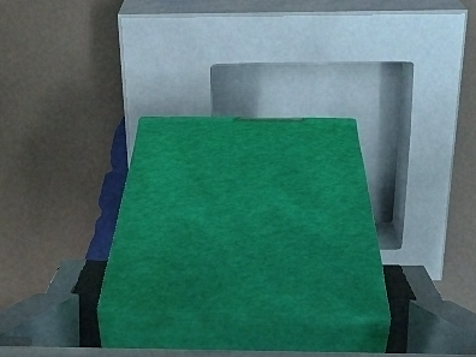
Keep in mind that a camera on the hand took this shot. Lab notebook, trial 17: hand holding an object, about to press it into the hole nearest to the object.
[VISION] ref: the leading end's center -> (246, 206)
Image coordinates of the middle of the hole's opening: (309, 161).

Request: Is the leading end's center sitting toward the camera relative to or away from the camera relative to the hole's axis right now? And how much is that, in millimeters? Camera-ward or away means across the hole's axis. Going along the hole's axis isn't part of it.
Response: Toward, 5 mm
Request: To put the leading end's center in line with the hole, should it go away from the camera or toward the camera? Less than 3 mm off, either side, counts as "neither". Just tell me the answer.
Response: Away
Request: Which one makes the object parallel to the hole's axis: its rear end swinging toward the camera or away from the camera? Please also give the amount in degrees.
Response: Toward, 11 degrees
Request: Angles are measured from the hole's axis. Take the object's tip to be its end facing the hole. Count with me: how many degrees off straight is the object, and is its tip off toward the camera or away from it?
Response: 11 degrees, toward the camera.
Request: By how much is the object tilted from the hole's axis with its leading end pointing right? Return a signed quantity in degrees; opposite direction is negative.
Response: 1
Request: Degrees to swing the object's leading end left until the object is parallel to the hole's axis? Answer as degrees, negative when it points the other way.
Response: 1
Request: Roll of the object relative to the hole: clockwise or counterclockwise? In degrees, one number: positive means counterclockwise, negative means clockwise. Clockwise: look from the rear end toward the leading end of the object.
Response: -1
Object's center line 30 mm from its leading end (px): (249, 316)
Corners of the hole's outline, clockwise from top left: (208, 63), (416, 60), (402, 250), (213, 251)
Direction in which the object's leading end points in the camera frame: [0.01, -0.52, 0.85]
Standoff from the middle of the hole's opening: 27 mm
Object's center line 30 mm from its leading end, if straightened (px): (248, 293)
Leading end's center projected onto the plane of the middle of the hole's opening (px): (244, 150)
